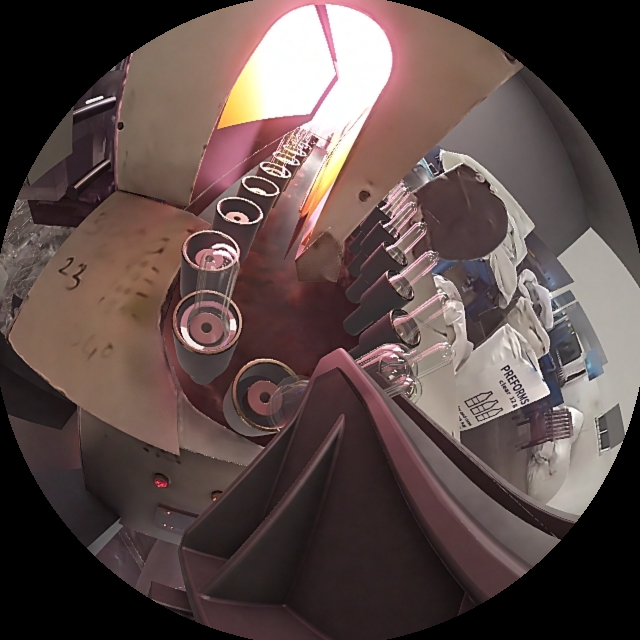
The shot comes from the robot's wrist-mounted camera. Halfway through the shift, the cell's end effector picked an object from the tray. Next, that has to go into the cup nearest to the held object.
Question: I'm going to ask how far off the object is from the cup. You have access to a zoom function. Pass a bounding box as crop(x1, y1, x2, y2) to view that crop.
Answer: crop(210, 280, 480, 550)
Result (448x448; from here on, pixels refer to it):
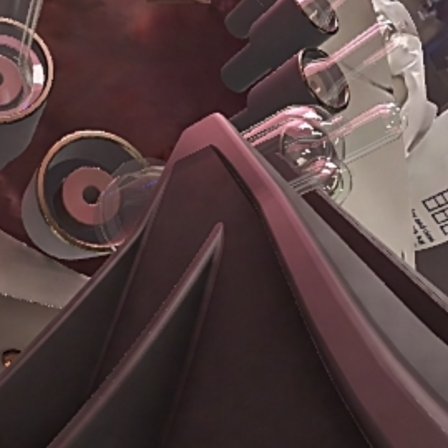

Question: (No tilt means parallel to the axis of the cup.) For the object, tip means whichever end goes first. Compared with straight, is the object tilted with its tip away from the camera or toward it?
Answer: It's tilted with its tip toward the camera.

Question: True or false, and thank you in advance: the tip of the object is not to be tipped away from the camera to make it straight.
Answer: False

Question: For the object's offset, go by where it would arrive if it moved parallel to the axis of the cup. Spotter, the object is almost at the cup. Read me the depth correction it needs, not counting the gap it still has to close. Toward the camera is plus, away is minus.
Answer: +2.2 mm

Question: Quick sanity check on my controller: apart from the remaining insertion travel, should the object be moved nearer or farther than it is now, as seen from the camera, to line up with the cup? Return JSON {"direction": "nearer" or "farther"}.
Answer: {"direction": "nearer"}

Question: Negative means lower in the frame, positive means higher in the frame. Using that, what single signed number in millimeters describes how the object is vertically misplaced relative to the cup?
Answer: -13.1 mm

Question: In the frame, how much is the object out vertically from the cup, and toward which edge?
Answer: 13.1 mm, toward the bottom edge

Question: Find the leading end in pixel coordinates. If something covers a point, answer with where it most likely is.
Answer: (132, 222)

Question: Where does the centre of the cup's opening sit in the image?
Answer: (100, 189)

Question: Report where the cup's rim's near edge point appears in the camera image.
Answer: (50, 213)

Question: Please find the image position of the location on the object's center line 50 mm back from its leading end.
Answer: (261, 167)

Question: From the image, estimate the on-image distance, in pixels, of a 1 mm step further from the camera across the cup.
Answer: 3.1

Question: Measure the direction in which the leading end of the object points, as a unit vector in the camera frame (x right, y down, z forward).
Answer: [-0.59, 0.51, 0.62]

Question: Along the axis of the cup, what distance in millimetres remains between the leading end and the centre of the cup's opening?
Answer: 4.2 mm

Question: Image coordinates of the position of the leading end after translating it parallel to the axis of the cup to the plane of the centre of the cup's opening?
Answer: (127, 224)

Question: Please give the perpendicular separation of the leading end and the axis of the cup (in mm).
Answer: 13.3 mm
